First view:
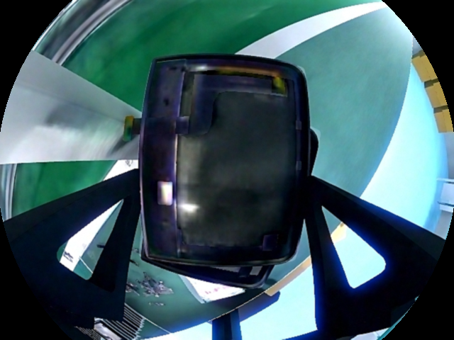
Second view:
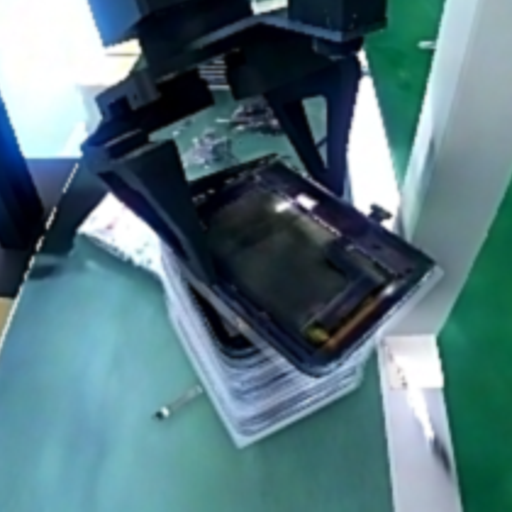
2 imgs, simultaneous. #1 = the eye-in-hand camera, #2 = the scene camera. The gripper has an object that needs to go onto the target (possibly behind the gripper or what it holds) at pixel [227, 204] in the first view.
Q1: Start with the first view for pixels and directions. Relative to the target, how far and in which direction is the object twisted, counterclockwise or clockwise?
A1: It's twisted 15° counterclockwise.
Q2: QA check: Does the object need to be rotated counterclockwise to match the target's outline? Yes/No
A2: No
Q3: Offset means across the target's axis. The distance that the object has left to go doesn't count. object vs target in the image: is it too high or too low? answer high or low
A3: high
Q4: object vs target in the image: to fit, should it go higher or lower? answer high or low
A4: low
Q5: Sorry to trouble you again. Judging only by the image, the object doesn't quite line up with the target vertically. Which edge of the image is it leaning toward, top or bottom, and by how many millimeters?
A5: Top, 25 mm
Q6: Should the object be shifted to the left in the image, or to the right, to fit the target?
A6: It should be shifted to the right.
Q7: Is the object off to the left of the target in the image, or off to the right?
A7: It's off to the left.
